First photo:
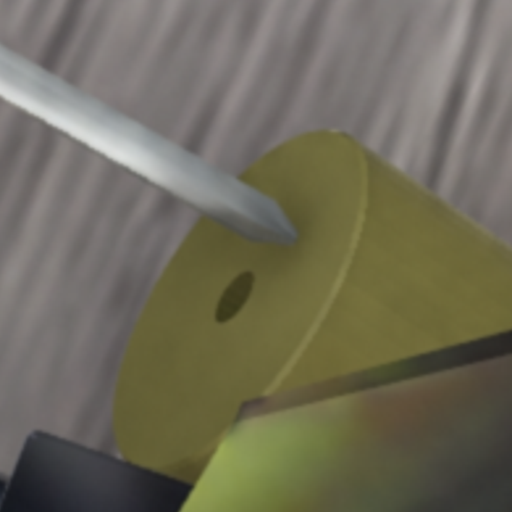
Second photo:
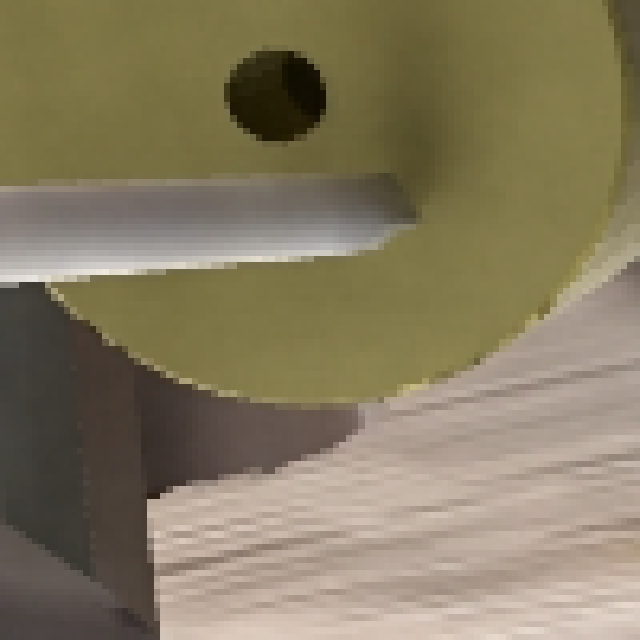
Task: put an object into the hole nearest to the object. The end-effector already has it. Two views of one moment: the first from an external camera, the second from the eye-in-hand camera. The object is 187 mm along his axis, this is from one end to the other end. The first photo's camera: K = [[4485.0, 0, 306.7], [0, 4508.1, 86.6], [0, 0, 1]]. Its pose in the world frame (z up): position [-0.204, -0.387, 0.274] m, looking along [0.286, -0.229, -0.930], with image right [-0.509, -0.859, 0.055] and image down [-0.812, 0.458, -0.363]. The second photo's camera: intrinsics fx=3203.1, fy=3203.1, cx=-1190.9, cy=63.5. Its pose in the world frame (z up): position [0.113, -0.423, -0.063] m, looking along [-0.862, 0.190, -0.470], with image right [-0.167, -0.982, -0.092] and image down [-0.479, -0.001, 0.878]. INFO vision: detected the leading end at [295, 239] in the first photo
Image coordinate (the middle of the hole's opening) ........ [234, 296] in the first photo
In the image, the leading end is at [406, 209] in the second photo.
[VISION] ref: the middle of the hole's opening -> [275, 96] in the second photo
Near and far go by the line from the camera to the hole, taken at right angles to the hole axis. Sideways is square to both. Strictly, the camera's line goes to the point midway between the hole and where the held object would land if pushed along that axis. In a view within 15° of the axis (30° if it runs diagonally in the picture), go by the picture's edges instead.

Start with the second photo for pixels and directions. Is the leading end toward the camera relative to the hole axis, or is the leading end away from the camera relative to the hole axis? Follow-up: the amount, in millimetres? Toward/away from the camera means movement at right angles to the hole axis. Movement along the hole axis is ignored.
toward, 4.1 mm
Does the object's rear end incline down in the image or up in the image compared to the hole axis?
up
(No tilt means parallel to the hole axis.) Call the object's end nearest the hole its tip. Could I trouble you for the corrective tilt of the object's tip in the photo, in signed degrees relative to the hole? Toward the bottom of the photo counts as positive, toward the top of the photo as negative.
-8°
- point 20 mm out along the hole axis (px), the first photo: [85, 198]
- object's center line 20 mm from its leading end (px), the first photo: [131, 146]
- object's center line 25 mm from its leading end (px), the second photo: [254, 220]
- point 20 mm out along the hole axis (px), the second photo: [171, 134]
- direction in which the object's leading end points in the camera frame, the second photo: [0.71, 0.01, 0.71]
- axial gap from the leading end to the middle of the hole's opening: 0.7 mm
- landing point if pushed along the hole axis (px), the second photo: [409, 207]
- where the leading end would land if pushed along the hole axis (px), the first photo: [300, 243]
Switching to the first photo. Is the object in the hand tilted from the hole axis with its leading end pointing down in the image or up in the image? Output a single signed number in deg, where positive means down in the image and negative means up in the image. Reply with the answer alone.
-4
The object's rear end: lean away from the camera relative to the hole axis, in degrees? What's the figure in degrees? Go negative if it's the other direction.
+6
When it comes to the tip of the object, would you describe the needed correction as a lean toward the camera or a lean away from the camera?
Away
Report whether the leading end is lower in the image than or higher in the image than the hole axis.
higher
